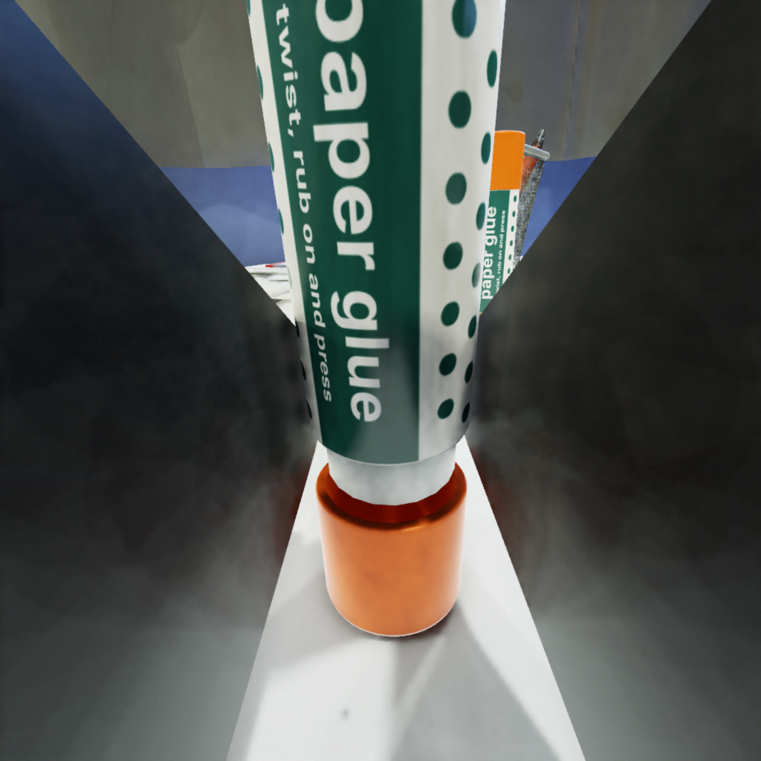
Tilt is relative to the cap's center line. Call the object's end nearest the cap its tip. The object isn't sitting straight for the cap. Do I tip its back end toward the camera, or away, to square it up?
Away
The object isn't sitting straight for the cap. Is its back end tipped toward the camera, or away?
Toward
